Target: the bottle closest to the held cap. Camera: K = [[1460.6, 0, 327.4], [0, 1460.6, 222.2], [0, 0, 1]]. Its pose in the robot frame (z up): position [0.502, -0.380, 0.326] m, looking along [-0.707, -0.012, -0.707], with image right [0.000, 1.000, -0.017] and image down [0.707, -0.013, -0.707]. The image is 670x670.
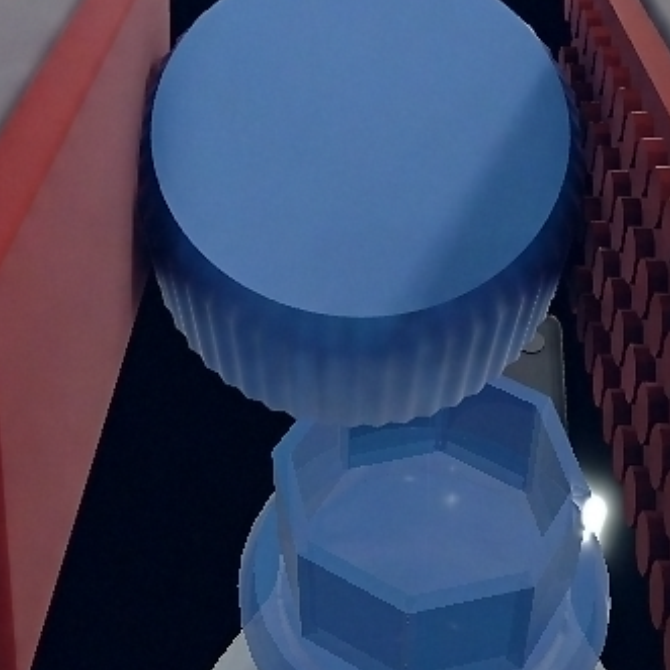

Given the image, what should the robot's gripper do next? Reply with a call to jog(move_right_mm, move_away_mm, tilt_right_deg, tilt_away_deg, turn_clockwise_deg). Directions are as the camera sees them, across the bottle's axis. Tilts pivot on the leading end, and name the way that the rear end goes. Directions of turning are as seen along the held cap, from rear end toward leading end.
jog(5.9, -8.7, -1, 19, 0)
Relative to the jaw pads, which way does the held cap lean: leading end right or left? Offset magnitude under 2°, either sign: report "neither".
neither
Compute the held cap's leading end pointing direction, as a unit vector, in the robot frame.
[-0.32, -0.01, -0.95]
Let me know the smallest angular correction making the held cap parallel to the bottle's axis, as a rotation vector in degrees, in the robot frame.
[1, -19, 0]
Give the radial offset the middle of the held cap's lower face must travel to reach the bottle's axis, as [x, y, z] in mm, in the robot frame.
[9.0, 5.5, 0.0]
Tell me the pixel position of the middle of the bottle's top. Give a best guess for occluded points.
(429, 471)
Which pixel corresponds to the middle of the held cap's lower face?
(357, 232)
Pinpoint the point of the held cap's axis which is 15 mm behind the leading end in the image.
(360, 131)
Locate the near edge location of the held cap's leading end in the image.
(348, 427)
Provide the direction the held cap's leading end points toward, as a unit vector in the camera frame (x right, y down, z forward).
[0.01, 0.44, 0.90]
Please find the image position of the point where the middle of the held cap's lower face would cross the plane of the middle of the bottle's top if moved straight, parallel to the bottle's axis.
(358, 382)
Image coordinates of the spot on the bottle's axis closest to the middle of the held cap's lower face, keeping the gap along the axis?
(437, 322)
